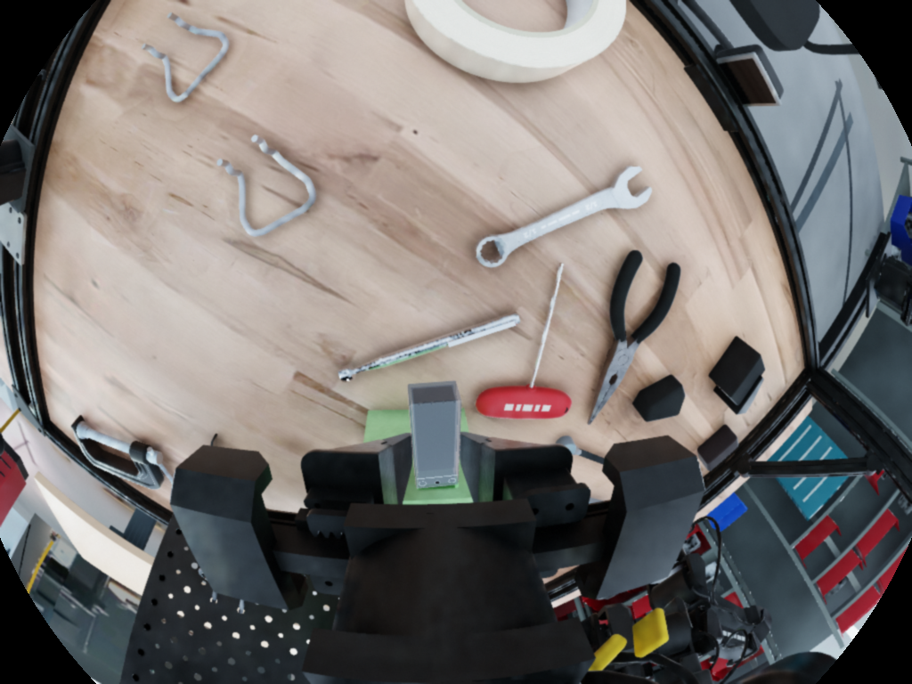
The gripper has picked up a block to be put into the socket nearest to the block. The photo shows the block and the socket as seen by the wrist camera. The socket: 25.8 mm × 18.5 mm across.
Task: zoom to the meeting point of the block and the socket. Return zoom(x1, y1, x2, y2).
zoom(340, 360, 530, 550)
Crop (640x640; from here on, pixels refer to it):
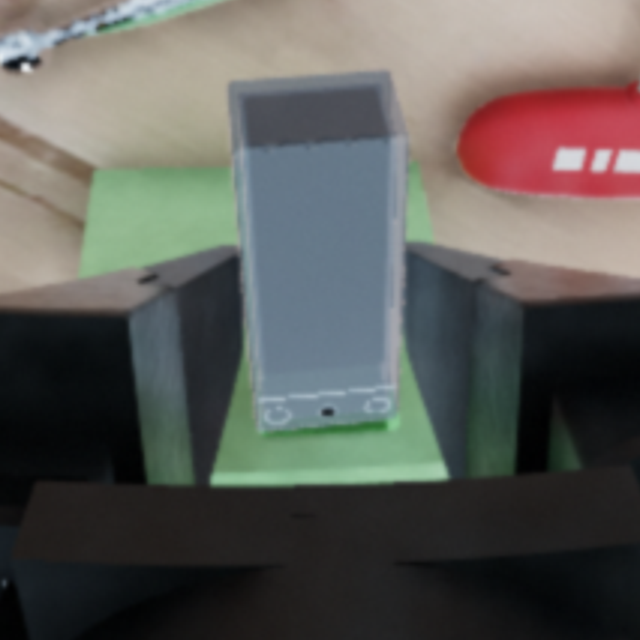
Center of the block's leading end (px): x=322, y=391
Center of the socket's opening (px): x=326, y=394
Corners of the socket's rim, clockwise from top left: x=256, y=360, x=390, y=354, x=401, y=429, x=258, y=436
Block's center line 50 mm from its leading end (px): x=316, y=181
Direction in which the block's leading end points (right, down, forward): [-0.02, 0.88, 0.48]
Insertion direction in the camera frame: [-0.03, 0.87, 0.49]
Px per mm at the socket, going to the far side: 4.1
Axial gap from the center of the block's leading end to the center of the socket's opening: 10.5 mm
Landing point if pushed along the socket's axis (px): x=322, y=425
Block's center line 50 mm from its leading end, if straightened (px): x=320, y=182
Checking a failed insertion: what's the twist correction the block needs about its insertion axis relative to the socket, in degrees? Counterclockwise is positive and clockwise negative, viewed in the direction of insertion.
-3°
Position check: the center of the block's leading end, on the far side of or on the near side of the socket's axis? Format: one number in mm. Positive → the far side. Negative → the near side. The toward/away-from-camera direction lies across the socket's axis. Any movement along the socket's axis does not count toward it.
-7.4
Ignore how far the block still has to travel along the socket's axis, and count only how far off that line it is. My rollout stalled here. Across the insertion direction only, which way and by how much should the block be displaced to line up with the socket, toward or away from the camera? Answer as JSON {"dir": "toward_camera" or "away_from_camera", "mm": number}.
{"dir": "away_from_camera", "mm": 7.4}
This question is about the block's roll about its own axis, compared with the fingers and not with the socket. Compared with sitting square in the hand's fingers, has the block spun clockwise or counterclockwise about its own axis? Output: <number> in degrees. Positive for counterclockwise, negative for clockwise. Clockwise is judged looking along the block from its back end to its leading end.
6
